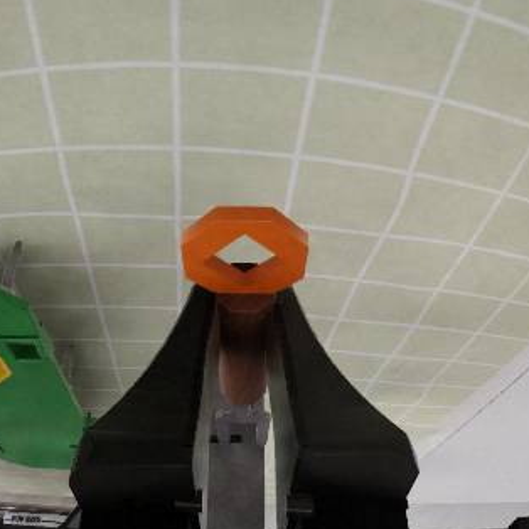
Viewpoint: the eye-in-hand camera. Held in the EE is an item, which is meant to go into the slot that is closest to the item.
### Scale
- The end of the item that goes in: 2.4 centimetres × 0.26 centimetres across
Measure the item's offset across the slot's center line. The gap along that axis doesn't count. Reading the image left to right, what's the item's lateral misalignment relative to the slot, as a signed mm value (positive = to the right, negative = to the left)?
+13.0 mm
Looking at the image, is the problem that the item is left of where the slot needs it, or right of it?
It's right of it.
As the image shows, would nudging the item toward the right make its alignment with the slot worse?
Yes
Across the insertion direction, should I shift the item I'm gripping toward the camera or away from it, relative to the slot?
I should shift it away from the camera.
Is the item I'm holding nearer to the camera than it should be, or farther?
It's nearer than it should be.
